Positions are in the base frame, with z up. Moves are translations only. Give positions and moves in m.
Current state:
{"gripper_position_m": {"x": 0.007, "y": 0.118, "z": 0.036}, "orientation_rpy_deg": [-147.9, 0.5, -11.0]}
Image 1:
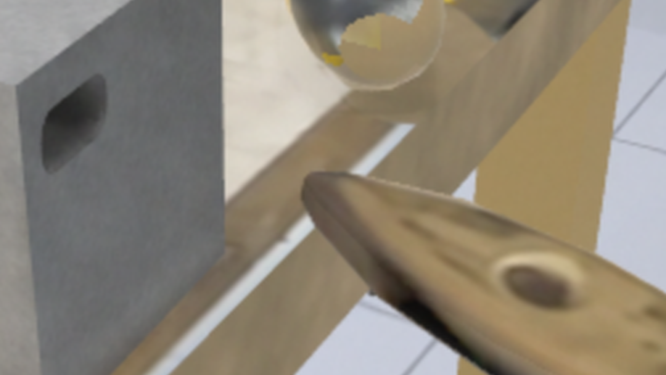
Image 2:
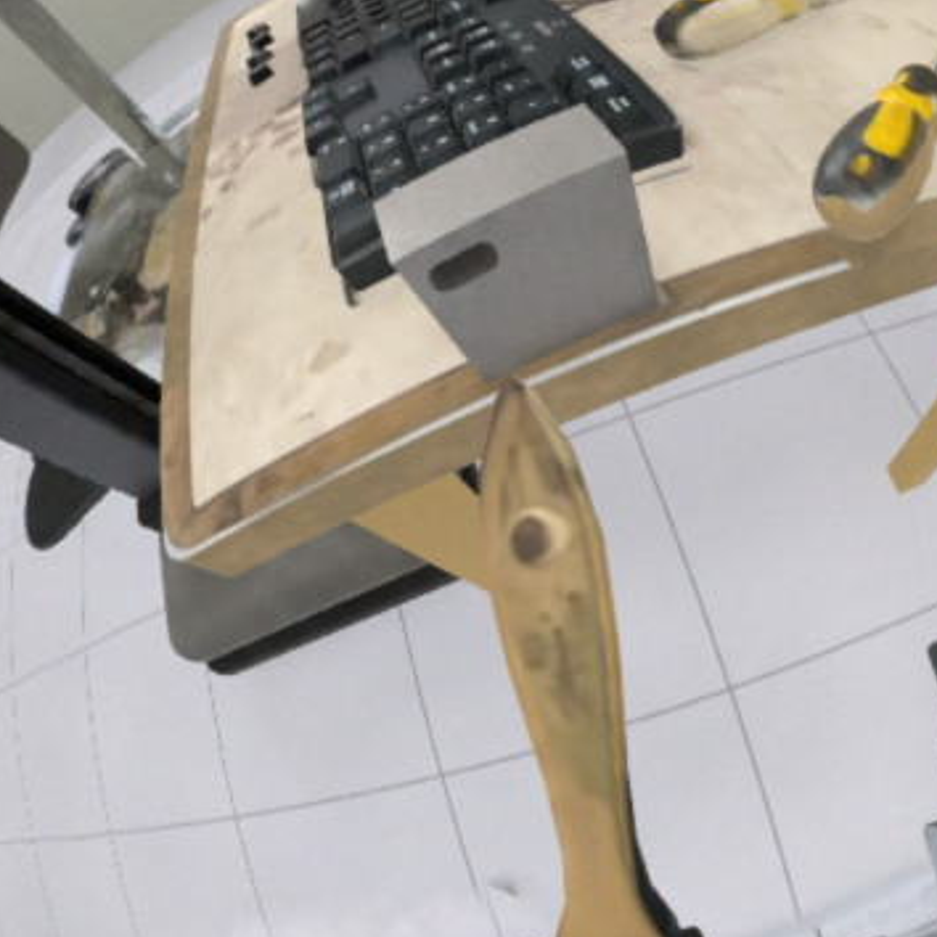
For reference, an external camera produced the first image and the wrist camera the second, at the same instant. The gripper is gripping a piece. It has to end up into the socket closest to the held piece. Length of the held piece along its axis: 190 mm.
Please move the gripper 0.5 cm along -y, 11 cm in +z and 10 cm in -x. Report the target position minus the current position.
{"x": -0.100, "y": -0.005, "z": 0.110}
